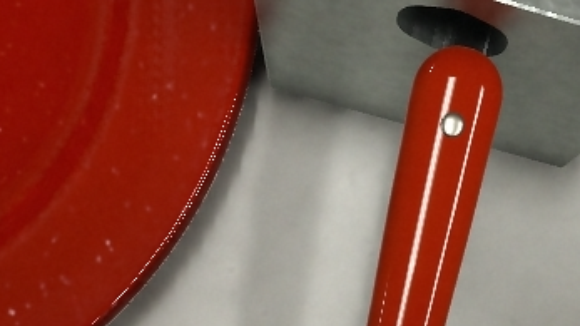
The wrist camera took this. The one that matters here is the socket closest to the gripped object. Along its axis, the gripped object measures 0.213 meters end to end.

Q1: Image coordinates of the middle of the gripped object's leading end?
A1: [467, 48]

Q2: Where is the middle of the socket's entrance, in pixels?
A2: [451, 32]

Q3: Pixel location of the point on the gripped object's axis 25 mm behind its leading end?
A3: [439, 171]

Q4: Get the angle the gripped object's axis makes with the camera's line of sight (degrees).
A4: 68.4

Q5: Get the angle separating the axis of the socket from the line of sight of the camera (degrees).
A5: 62.6

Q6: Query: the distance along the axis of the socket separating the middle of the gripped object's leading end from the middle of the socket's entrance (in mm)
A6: 2.5

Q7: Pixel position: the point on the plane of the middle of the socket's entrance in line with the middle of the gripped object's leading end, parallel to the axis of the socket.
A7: [470, 36]

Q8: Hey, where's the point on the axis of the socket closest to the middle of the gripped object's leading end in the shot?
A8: [448, 44]

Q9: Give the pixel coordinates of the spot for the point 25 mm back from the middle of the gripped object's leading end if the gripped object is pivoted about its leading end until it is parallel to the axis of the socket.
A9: [436, 168]

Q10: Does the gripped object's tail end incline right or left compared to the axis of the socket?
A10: Right

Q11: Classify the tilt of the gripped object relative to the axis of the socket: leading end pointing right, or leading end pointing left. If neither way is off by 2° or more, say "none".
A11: none

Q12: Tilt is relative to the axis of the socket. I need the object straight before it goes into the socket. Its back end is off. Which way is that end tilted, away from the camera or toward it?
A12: Away from the camera.

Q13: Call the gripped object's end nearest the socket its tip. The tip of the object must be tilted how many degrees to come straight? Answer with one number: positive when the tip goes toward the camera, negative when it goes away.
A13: -4.9°

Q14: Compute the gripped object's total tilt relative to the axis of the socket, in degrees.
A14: 5.1
